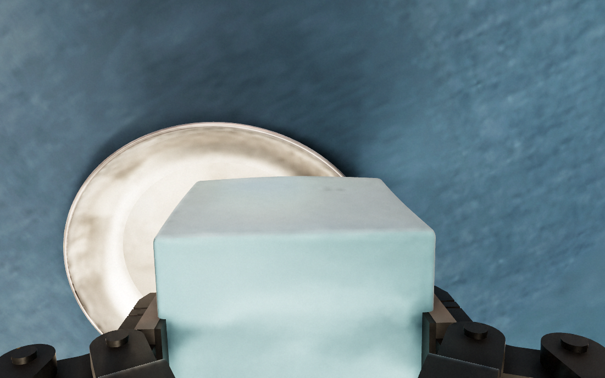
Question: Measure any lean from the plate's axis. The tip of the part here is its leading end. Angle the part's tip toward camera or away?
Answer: toward
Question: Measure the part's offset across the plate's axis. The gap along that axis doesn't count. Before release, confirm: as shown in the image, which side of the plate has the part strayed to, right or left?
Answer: Right
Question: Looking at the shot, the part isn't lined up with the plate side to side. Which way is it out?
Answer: Right
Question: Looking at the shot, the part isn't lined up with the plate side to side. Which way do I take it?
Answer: Left
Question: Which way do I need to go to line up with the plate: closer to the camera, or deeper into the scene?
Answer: Deeper into the scene.
